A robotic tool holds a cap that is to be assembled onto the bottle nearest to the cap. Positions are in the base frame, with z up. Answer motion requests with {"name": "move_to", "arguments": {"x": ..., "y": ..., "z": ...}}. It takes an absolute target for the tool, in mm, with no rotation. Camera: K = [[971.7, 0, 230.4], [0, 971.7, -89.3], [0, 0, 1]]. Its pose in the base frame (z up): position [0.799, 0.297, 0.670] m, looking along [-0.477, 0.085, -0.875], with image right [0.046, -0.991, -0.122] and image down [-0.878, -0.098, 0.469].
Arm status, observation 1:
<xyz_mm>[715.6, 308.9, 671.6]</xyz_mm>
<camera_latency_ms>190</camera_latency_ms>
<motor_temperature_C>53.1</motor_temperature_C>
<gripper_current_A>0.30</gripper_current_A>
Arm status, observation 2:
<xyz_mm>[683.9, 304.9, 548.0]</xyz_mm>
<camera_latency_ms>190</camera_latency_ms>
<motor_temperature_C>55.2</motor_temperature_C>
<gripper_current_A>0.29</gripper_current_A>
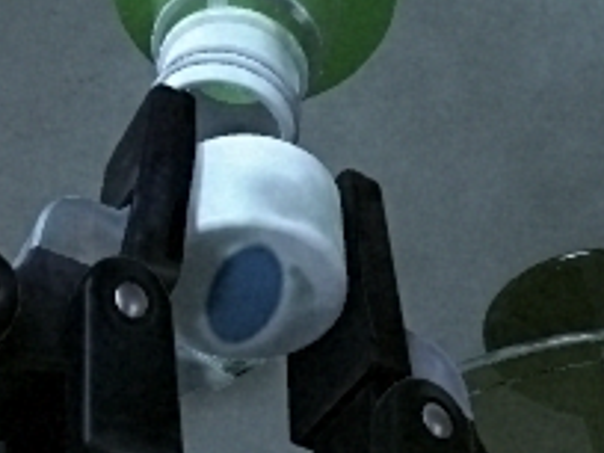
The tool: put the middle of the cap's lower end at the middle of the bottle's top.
{"name": "move_to", "arguments": {"x": 682.5, "y": 311.2, "z": 531.3}}
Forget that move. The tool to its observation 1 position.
{"name": "move_to", "arguments": {"x": 715.6, "y": 308.9, "z": 671.6}}
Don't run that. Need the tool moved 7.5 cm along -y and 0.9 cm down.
{"name": "move_to", "arguments": {"x": 683.9, "y": 229.9, "z": 539.0}}
